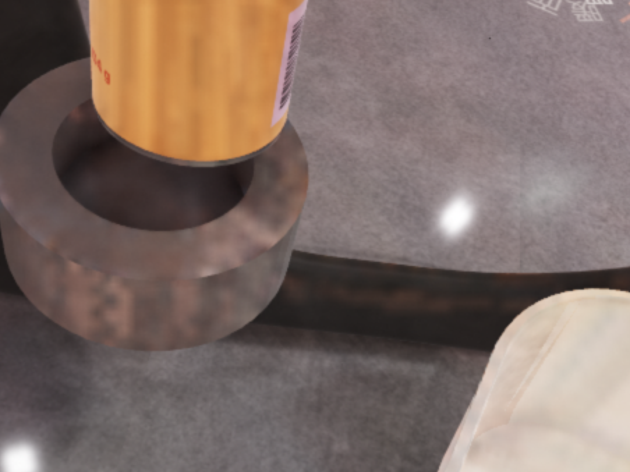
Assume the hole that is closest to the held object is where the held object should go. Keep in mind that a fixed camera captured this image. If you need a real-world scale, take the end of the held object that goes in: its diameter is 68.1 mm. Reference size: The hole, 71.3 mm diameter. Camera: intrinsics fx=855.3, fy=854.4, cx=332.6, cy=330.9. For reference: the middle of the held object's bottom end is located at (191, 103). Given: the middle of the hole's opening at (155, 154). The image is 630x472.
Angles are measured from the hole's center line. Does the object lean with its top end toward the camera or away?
away

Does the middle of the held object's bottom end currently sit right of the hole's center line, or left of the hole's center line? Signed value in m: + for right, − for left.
0.011

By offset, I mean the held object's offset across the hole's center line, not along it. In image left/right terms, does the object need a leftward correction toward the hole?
Yes

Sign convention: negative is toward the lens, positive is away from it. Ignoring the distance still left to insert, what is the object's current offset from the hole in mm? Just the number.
10

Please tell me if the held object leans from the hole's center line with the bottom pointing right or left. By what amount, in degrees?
Right, 1 degree

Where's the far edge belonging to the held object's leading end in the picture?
(194, 47)

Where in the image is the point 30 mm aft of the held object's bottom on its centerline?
(197, 27)

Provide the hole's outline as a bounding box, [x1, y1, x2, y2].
[52, 87, 254, 230]

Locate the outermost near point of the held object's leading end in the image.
(188, 167)

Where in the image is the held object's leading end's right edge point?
(286, 113)

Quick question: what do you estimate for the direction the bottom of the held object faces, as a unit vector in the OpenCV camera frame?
[-0.19, 0.62, 0.76]

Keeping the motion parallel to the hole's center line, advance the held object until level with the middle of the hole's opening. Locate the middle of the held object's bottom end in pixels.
(188, 139)

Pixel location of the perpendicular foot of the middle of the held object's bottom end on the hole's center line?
(157, 118)
